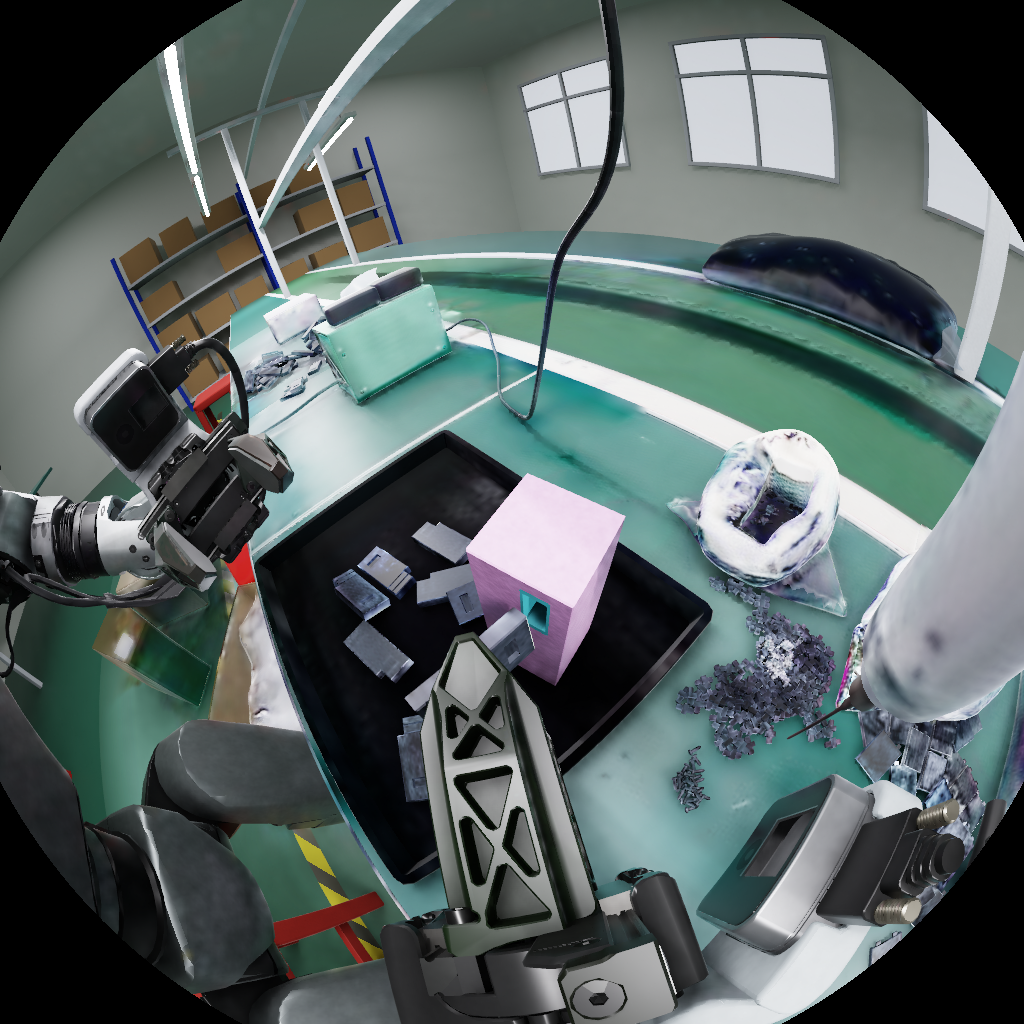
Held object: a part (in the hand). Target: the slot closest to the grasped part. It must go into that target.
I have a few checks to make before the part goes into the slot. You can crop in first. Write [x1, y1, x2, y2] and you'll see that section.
[360, 510, 640, 790]
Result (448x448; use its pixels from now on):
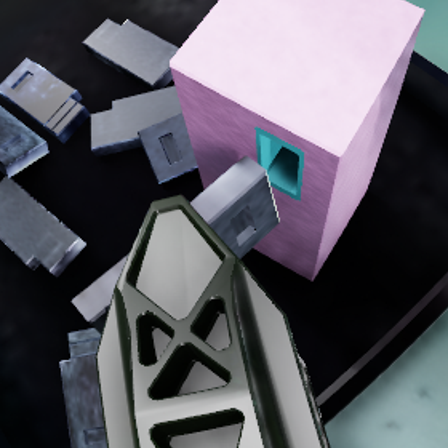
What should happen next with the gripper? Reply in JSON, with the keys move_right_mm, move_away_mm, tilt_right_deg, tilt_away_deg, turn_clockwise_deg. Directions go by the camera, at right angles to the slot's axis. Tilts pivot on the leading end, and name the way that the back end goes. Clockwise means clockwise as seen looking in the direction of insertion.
{"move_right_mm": 0.1, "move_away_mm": -4.6, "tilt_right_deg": 14, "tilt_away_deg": 1, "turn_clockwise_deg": 14}
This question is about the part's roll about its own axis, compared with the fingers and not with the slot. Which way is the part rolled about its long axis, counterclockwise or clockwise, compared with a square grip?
Counterclockwise
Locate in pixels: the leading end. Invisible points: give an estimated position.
(263, 189)
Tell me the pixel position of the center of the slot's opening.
(279, 167)
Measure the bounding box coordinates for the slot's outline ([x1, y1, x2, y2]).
[259, 133, 299, 195]
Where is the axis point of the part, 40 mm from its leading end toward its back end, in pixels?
(105, 325)
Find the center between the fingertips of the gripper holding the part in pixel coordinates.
(179, 233)
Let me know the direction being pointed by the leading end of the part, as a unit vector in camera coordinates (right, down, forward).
[0.72, -0.54, 0.45]
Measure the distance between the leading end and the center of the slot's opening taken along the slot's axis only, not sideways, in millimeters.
4.1 mm
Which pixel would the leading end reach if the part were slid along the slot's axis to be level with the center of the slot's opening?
(274, 173)
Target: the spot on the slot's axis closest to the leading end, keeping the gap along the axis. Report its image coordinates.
(268, 184)
